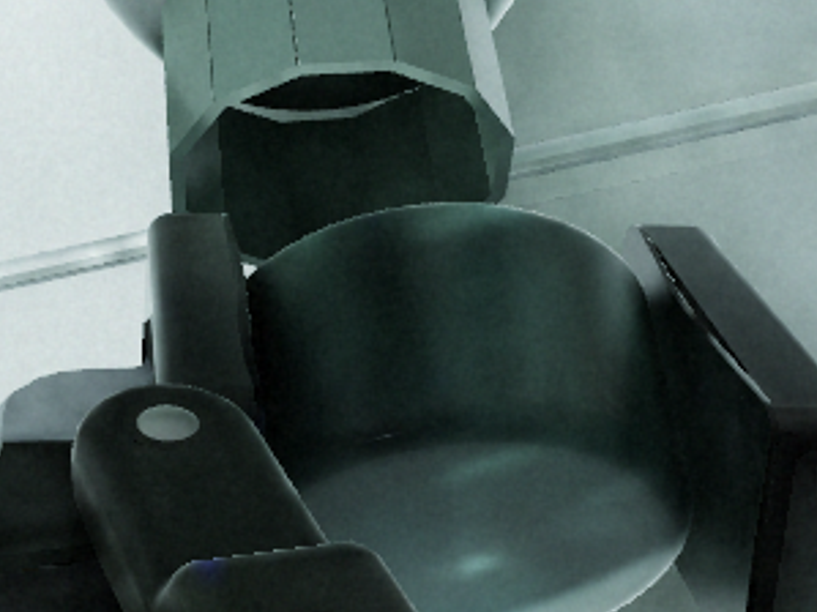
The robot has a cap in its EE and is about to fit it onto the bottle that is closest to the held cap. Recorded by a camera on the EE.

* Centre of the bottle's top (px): x=339, y=176
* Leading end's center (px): x=428, y=322
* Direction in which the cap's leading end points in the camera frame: [0.00, -0.68, 0.74]
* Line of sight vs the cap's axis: 53°
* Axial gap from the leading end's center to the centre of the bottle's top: 15.6 mm
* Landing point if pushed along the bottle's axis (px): x=404, y=186
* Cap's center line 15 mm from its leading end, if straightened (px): x=454, y=472

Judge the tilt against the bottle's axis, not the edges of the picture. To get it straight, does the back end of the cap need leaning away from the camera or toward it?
Away from the camera

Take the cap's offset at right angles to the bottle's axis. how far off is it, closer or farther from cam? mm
farther, 2.9 mm

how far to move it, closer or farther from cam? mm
closer, 2.9 mm
